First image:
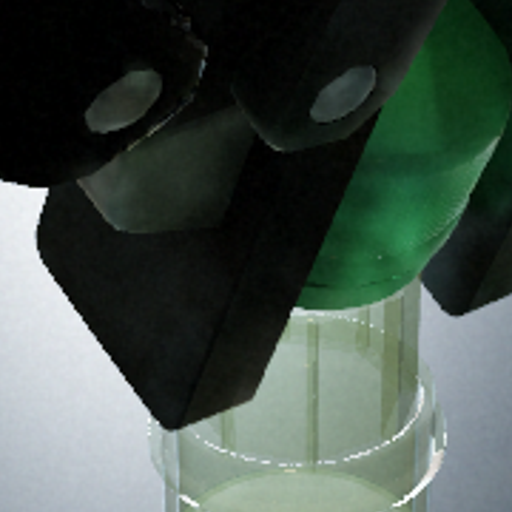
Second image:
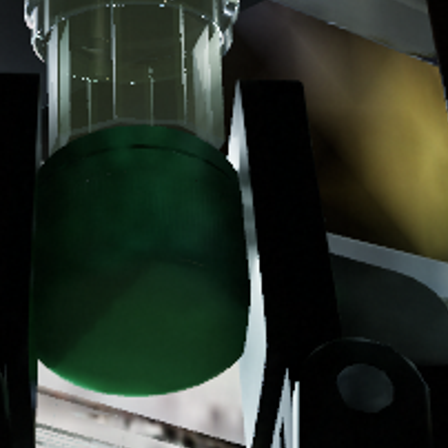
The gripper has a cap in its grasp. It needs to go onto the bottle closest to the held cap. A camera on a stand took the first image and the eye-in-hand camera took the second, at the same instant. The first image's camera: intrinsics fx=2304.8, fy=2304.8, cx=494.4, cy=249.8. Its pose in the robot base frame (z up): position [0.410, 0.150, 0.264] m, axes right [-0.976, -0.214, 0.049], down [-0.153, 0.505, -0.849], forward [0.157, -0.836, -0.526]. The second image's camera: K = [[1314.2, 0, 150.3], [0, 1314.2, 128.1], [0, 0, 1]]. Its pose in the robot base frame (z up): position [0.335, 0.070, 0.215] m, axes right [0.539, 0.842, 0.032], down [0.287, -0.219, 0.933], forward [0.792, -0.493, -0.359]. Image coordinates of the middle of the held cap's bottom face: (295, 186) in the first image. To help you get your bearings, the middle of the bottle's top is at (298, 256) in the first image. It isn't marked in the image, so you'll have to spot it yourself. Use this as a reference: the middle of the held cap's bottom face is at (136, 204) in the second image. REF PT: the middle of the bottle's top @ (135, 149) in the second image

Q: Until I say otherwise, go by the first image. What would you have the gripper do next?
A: Swing the cap's tail end 17 degrees to the left and 21 degrees further from the camera, pivoting on its leading end. Then push it straight on.
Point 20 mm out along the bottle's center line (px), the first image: (299, 40)
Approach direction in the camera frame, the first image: [-0.05, 0.85, 0.53]
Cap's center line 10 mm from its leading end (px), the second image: (138, 269)
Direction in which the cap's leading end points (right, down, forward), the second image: [-0.03, -0.68, 0.73]
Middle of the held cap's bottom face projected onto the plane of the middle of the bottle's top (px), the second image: (134, 151)
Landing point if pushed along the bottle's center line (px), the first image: (295, 252)
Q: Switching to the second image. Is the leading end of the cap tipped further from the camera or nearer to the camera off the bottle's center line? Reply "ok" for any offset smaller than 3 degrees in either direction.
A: Further
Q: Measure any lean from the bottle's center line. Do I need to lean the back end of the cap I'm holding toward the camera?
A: No.
